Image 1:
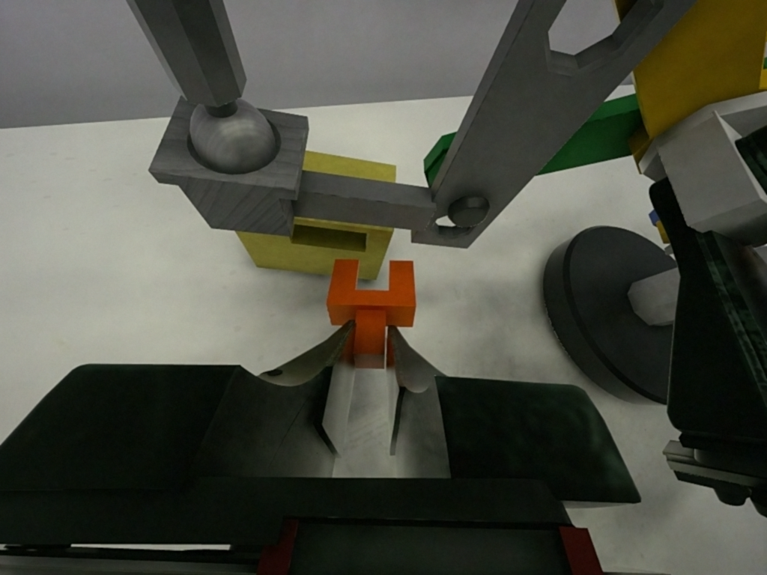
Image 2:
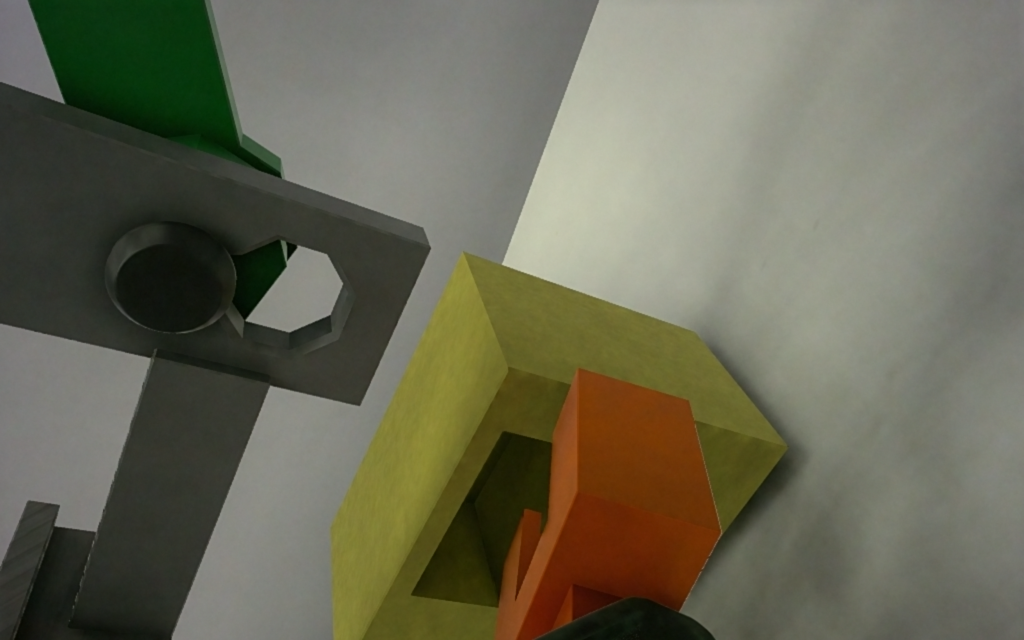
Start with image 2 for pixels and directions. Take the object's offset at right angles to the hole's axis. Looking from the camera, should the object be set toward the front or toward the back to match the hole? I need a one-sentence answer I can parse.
It should be set toward the back.
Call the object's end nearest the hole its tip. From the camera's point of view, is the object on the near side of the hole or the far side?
The near side.
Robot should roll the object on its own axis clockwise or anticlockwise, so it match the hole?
clockwise
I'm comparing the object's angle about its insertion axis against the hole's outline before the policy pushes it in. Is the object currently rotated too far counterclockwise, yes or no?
Yes.
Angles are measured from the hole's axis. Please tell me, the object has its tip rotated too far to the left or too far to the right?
Too far to the right.
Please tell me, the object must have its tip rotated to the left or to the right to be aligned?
To the left.
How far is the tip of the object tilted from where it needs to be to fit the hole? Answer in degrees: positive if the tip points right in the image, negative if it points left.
+15°
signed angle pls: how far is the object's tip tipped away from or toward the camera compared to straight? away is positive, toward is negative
+11°
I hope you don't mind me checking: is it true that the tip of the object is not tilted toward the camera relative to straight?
Yes
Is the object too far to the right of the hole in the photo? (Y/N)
Y
